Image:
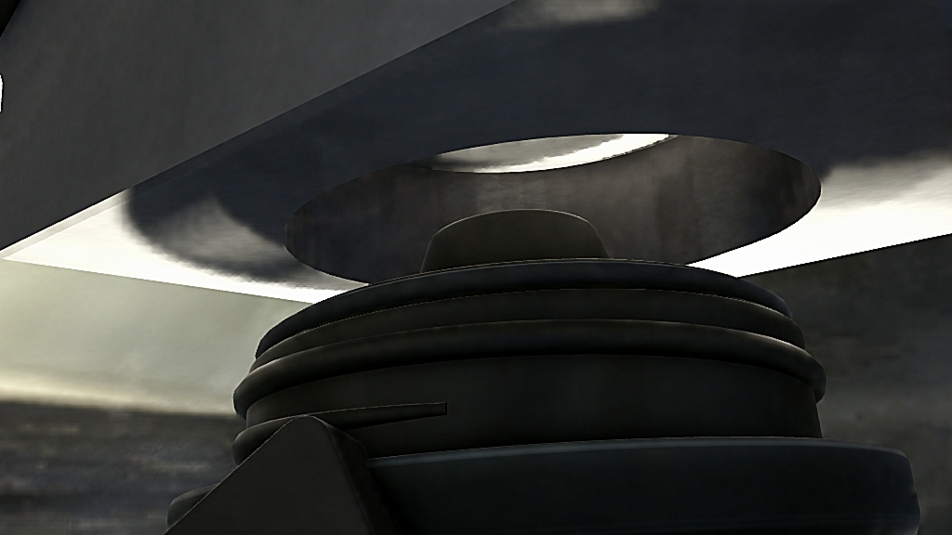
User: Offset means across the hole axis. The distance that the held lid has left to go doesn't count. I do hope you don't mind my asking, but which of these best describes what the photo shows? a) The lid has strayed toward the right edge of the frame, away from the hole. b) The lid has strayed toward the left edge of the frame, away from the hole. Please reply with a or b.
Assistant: b

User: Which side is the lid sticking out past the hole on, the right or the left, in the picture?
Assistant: left

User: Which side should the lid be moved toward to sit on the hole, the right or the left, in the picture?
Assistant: right

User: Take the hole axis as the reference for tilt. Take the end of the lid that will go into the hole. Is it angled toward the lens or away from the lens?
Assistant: Away from the lens

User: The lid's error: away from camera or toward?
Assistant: Toward the camera.

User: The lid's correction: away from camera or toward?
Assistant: Away from the camera.

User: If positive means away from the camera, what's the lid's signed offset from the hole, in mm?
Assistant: -6 mm
